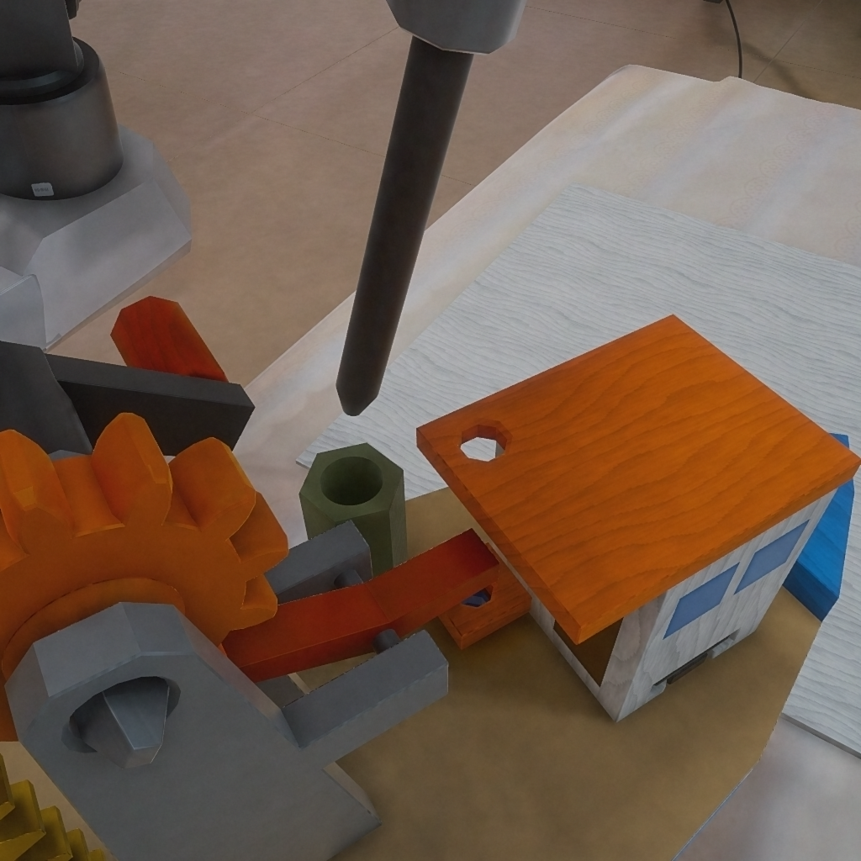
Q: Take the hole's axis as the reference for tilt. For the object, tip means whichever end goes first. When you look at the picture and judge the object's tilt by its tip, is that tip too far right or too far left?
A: The tip is too far left.

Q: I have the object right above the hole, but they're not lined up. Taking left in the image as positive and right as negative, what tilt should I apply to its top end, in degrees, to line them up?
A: 14°

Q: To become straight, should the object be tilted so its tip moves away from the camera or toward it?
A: It should be tilted so its tip moves toward the camera.

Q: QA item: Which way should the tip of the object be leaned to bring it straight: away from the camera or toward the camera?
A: The tip should be leaned 4° toward the camera.

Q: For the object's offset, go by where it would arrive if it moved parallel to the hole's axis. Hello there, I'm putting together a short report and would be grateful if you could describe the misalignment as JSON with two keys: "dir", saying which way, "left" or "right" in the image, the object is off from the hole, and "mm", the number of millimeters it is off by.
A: {"dir": "right", "mm": 1.8}

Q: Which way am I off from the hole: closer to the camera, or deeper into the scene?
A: Deeper into the scene.

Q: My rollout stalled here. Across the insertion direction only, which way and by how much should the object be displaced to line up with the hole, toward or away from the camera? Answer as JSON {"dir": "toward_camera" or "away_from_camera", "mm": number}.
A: {"dir": "toward_camera", "mm": 6.7}
